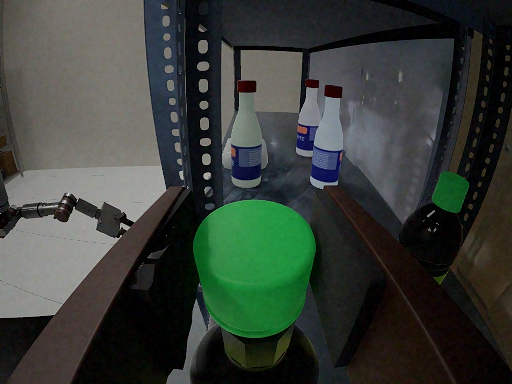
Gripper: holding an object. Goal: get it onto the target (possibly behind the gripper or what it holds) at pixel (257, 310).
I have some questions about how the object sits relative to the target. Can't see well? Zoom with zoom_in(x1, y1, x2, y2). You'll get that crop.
zoom_in(130, 170, 340, 380)
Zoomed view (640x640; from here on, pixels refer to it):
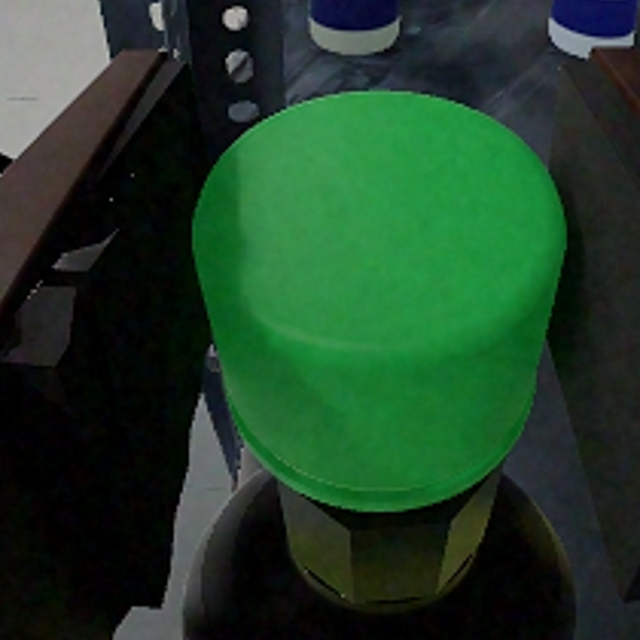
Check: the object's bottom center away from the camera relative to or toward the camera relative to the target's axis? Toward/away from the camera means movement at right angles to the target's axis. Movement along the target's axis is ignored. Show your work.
Bottom at [380, 372], target at [387, 428]
Gap along the axis ≈ 6.7 mm
Pushed straight on, it lands at [379, 410]
Its miss has a component of 17.5 px away from the camera
Scale that way ≈ 7.68 px/mm
Offset = 17.5 / 7.68 = 2.3 mm
Answer: away
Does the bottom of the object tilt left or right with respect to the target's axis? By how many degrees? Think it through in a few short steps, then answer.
Bottom at [380, 372]
20 mm back along its center line: [378, 243]
If it were straight, that would be at [383, 222]
The difference has a component of 4.0 px left
At about 12.46 px/mm, that's 4.0 / 12.46 = 0.3 mm
Its back end leans asin(0.3 / 20) = 1° that way, so its bottom points right
Answer: right, 1°
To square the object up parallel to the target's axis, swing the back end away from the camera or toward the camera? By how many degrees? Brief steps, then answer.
Bottom at [380, 372]
20 mm back along its center line: [378, 243]
If it were straight, that would be at [383, 222]
The difference has a component of 19.5 px toward the camera
At about 8.22 px/mm, that's 19.5 / 8.22 = 2.4 mm
Its back end leans asin(2.4 / 20) = 7° that way, so its bottom points away from the camera
Answer: away, 7°
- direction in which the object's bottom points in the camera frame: [0.00, 0.81, 0.59]
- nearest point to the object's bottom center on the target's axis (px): [388, 390]
